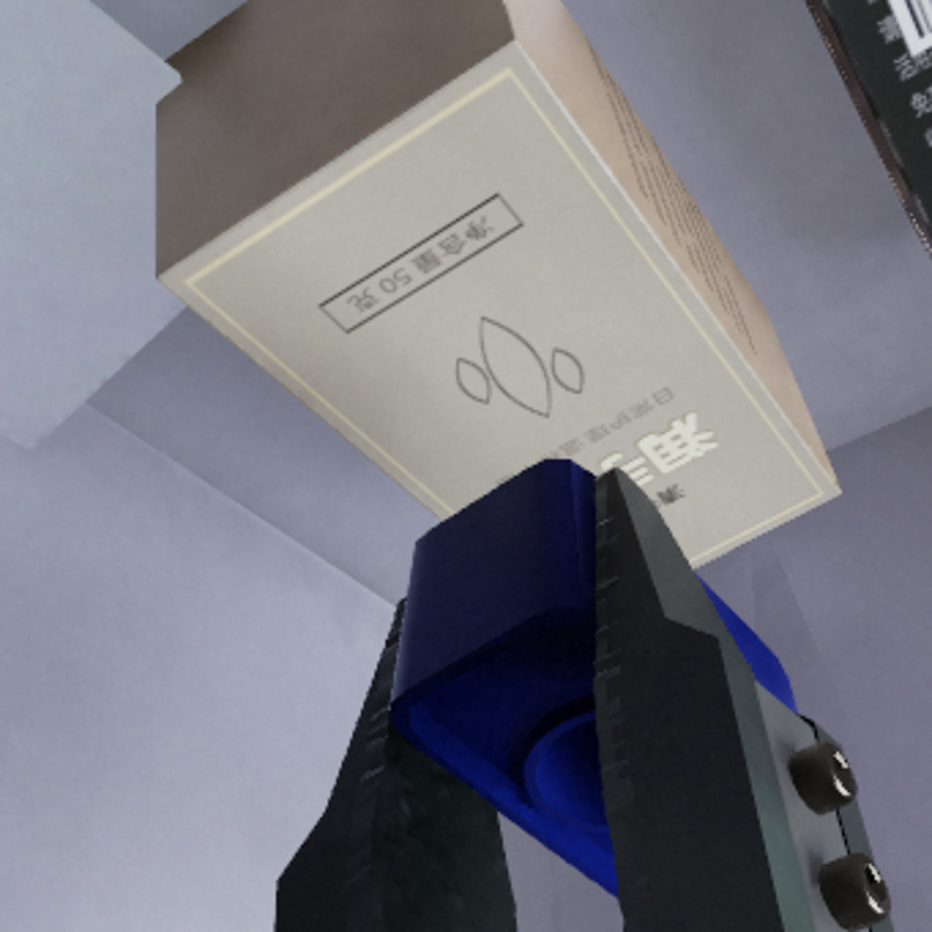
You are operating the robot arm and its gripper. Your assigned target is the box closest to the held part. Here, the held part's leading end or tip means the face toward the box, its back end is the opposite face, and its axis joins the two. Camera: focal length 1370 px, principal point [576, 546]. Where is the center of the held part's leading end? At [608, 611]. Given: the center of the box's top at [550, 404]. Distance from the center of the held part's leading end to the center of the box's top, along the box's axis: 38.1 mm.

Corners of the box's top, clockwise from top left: [155, 279], [523, 39], [842, 496], [567, 633]
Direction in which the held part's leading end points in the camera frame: [-0.04, -0.67, 0.74]
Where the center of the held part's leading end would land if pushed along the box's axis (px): [549, 380]
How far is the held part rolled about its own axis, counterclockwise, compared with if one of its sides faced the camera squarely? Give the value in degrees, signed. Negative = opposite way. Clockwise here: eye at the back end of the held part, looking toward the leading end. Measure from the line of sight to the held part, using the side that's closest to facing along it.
33
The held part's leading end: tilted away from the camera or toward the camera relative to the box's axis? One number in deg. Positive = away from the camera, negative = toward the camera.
10
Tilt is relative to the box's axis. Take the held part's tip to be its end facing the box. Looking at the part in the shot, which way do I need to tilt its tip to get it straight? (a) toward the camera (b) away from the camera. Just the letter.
a
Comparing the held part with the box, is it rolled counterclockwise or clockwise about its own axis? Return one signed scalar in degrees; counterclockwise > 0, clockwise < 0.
6
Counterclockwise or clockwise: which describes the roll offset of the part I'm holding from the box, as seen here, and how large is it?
Counterclockwise, 6°.
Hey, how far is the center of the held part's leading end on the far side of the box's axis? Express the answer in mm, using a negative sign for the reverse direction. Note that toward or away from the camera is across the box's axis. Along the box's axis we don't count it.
-4.3
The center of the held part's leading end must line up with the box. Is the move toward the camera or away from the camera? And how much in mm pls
Away, 4.3 mm
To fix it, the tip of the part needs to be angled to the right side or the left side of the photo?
It needs to be angled to the left side.
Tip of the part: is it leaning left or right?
Right.
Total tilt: 12 deg
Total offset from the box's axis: 4.4 mm
